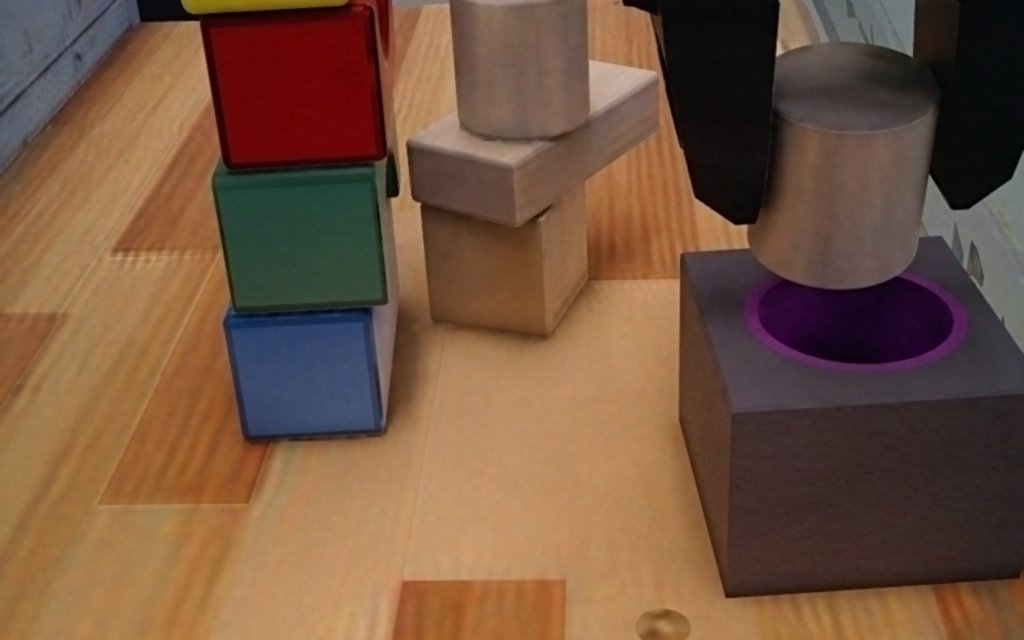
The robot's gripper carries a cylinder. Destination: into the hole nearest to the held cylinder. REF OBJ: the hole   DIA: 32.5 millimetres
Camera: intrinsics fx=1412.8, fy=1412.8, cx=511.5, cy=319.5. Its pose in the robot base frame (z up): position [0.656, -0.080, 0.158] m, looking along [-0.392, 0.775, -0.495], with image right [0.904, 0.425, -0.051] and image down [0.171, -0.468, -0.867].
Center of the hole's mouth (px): (854, 313)
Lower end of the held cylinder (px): (831, 240)
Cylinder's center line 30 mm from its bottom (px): (848, 85)
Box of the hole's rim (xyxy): [757, 269, 953, 363]
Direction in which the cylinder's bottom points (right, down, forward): [0.05, 0.78, 0.63]
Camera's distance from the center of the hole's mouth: 24.7 cm
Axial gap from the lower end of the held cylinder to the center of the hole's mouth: 10.8 mm
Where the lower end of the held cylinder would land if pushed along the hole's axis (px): (827, 295)
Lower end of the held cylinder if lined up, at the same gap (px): (858, 257)

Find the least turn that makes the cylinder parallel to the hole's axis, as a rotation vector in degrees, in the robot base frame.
[-8, -4, 0]

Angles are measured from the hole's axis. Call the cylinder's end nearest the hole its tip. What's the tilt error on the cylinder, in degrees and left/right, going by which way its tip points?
2° left

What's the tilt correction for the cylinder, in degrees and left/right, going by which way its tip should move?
2° right

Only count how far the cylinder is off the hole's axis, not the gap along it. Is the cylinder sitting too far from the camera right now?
Yes

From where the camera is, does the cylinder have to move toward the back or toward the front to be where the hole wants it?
front

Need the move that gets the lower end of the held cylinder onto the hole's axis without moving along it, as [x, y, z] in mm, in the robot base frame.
[5.8, -4.6, 0.0]

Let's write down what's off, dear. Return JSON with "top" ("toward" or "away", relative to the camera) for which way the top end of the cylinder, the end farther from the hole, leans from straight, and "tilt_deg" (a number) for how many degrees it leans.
{"top": "toward", "tilt_deg": 9}

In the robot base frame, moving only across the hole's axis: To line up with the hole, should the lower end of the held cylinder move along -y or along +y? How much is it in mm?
-y, 4.6 mm

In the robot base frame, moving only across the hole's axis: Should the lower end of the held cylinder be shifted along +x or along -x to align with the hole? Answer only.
+x
